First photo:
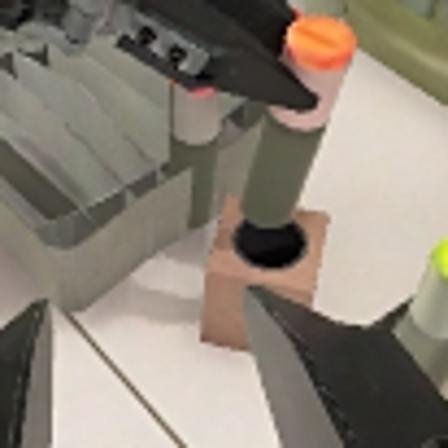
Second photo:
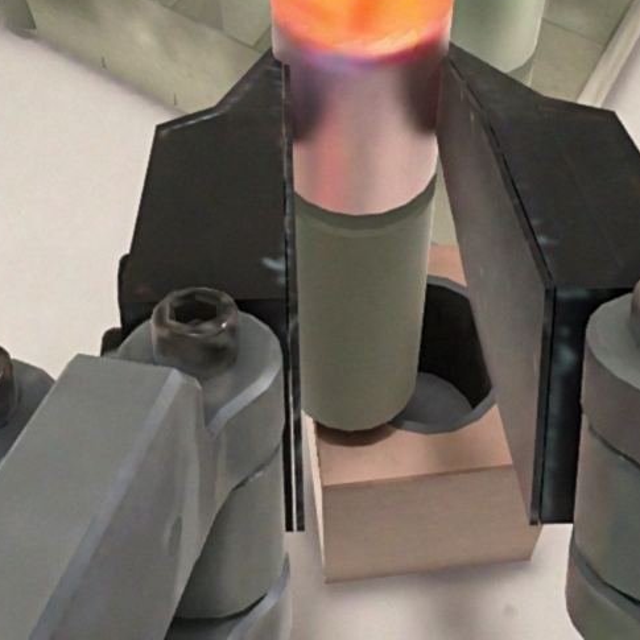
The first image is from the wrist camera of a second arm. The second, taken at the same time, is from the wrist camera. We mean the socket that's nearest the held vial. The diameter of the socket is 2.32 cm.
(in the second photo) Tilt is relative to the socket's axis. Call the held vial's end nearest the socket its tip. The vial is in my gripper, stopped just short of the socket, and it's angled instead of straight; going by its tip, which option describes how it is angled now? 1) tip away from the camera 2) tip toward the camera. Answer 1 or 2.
2
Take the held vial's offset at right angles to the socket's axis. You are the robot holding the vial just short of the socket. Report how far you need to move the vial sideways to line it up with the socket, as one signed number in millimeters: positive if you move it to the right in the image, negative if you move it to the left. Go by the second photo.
+11.1 mm
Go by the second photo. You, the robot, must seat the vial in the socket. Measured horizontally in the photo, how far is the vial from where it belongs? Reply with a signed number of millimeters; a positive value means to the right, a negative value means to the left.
-11.1 mm
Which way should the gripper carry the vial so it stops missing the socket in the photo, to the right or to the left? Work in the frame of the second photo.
It should carry it to the right.
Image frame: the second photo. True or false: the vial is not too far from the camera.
True
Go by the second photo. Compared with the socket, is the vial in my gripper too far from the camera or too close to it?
It's too close to the camera.
